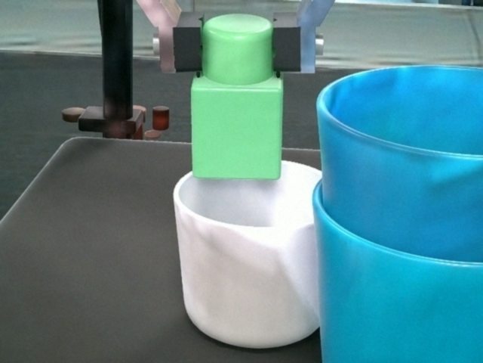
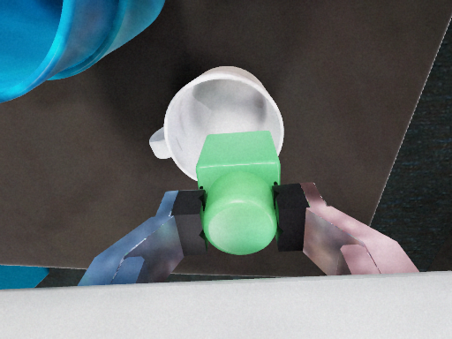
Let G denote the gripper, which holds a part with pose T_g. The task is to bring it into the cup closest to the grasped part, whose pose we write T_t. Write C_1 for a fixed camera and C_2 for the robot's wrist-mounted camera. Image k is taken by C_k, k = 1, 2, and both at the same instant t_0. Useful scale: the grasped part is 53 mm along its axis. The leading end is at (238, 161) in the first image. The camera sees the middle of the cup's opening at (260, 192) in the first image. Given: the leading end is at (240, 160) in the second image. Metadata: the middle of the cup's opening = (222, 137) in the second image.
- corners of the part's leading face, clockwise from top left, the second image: (205, 133), (270, 129), (271, 185), (213, 188)
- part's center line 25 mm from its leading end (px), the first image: (238, 98)
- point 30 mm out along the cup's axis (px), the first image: (263, 114)
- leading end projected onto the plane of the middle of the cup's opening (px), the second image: (240, 153)
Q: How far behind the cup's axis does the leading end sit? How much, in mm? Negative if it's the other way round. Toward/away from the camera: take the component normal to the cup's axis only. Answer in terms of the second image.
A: 8
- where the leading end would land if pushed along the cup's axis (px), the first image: (237, 181)
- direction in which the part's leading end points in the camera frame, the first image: [-0.01, 0.89, 0.46]
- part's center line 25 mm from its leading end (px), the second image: (239, 186)
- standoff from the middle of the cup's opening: 8 mm
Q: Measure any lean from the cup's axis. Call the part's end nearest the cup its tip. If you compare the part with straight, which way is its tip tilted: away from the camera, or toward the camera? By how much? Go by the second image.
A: Away from the camera, 5 degrees
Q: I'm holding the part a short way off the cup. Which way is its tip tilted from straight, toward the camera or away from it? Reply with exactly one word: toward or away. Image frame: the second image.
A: away
